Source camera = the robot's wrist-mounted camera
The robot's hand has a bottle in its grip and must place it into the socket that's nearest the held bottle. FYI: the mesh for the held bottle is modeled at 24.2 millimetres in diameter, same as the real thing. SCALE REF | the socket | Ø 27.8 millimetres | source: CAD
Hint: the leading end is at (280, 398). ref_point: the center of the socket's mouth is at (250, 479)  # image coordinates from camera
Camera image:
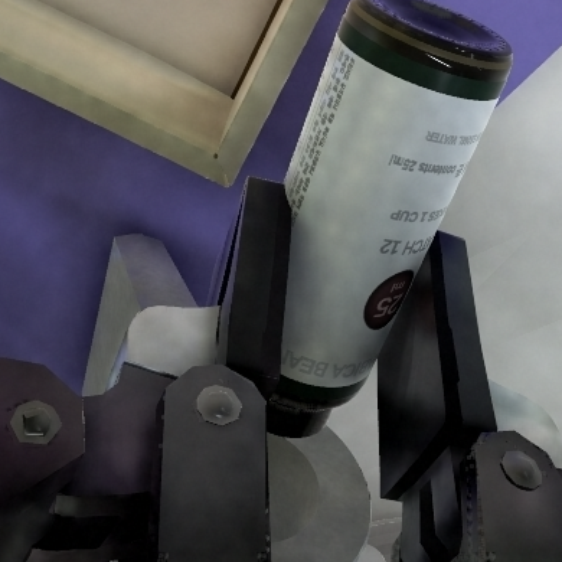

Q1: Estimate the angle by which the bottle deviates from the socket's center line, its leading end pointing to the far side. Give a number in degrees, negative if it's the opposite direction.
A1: -3
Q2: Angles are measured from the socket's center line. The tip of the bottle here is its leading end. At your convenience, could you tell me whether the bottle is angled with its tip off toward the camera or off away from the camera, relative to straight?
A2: Toward
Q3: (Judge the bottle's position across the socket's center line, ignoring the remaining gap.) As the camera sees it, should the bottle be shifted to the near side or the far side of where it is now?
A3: the far side
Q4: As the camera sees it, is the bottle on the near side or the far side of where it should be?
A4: the near side
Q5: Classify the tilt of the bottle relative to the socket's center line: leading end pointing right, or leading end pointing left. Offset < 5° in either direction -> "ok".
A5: ok
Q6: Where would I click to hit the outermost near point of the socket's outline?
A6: (228, 536)
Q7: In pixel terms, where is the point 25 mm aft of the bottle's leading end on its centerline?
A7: (327, 284)
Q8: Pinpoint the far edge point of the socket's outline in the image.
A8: (269, 430)
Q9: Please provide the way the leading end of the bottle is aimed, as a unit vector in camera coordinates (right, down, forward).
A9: [-0.32, 0.84, 0.45]
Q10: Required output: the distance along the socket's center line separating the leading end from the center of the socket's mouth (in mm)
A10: 24
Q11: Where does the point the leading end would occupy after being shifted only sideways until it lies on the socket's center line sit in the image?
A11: (284, 389)
